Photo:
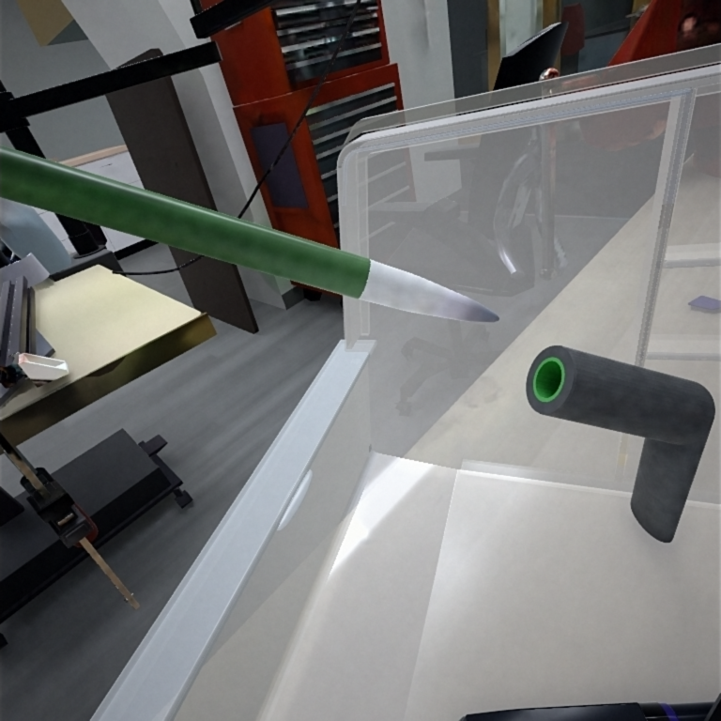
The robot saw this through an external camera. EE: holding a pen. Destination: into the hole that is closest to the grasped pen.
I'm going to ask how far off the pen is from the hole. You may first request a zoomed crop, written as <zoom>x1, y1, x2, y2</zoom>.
<zoom>380, 190, 650, 460</zoom>
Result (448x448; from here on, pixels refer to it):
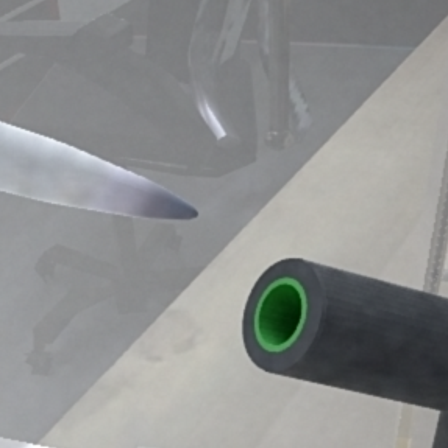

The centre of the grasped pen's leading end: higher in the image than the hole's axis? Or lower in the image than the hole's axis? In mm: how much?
10.4 mm higher

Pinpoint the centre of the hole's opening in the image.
[279, 314]

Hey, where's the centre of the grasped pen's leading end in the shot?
[196, 214]

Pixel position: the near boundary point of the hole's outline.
[299, 321]

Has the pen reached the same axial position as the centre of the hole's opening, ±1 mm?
No

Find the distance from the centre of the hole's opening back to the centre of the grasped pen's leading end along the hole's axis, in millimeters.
16.6

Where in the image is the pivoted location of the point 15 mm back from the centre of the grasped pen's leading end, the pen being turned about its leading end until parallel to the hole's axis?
[95, 187]

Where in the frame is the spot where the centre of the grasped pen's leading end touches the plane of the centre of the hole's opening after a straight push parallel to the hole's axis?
[301, 243]
